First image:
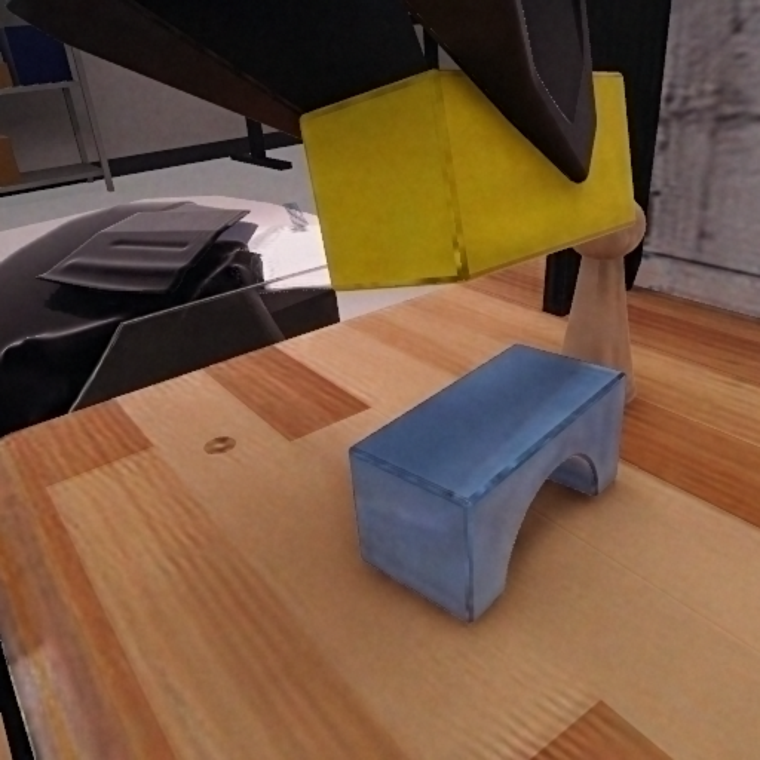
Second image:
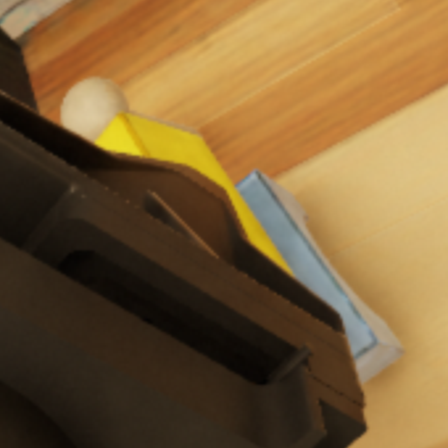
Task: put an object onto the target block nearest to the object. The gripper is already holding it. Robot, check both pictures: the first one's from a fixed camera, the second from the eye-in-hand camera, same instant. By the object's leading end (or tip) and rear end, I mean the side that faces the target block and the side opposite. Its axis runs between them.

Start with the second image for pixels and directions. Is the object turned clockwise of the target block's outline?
No.
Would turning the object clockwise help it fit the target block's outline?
Yes.
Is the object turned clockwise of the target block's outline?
No.
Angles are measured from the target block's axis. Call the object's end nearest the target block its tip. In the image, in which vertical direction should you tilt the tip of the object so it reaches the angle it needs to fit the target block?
Down
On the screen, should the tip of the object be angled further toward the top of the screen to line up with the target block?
No
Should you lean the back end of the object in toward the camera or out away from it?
toward
